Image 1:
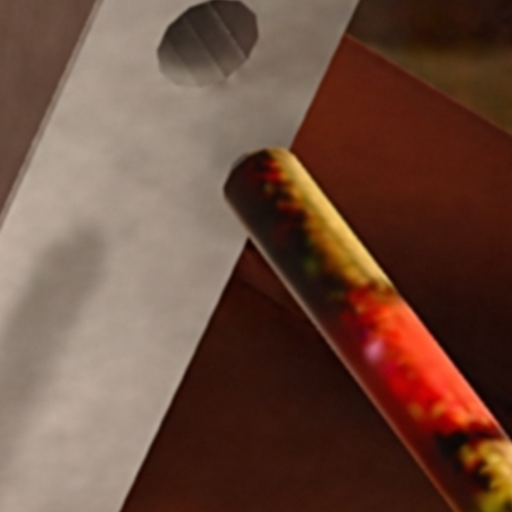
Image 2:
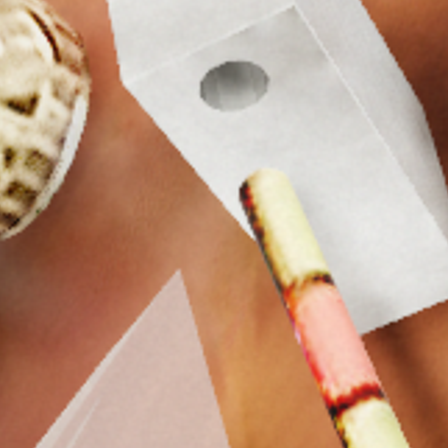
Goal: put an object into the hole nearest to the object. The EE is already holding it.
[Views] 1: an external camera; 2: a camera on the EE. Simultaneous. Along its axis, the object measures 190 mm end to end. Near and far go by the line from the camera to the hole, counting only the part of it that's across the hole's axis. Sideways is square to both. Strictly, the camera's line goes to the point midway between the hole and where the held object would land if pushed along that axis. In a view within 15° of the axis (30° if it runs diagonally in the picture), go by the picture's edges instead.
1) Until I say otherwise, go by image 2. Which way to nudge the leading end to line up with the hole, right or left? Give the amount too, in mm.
0.6 mm left
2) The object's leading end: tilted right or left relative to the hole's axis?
left
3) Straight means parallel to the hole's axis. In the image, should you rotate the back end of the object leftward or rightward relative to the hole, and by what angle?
Leftward, 8°
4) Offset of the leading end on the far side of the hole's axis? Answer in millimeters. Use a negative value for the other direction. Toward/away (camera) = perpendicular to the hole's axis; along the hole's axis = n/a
3.4
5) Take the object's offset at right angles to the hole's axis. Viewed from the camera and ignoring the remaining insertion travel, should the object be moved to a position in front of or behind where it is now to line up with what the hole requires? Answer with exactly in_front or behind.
in_front
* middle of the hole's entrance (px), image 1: [207, 43]
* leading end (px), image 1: [250, 168]
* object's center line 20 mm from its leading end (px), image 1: [366, 321]
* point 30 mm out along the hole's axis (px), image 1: [346, 251]
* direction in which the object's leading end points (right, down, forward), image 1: [-0.43, -0.64, 0.64]
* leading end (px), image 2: [260, 180]
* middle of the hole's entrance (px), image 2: [234, 86]
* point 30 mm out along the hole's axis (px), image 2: [274, 264]
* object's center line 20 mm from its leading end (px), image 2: [310, 297]
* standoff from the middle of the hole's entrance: 13.8 mm
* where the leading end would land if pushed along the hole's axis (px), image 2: [242, 102]
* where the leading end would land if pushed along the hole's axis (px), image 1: [189, 74]
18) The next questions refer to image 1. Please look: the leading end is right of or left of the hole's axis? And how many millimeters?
2.9 mm left
